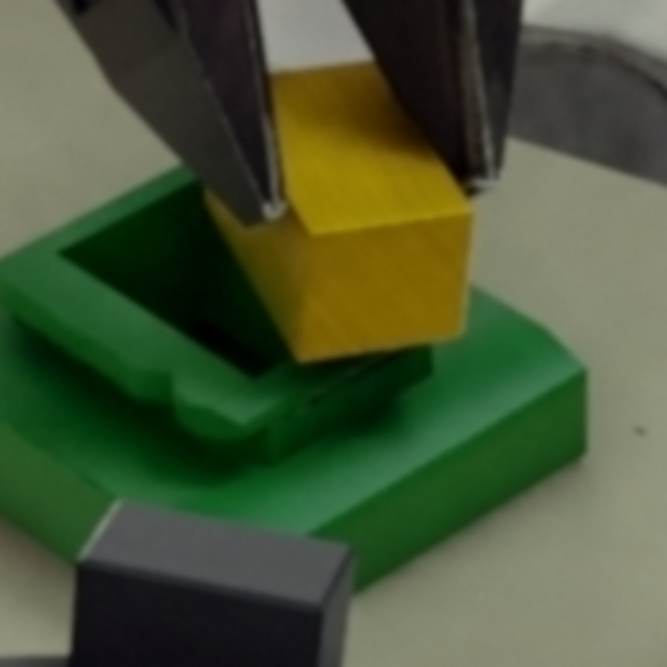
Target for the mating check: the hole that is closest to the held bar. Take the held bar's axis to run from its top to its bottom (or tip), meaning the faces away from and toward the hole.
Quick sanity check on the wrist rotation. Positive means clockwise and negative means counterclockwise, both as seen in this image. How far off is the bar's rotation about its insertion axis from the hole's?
22°

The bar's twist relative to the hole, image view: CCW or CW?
CW

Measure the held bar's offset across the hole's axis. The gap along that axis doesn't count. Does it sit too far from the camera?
No.

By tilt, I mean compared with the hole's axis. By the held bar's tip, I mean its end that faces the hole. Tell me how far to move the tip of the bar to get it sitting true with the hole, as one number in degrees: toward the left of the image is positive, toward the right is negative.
-6°

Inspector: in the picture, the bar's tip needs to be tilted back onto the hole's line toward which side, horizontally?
Right

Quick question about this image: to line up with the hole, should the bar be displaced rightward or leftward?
It should be displaced leftward.

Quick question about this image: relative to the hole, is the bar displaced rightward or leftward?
It's displaced rightward.

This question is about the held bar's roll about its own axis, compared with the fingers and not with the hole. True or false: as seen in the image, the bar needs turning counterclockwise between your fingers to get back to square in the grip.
True
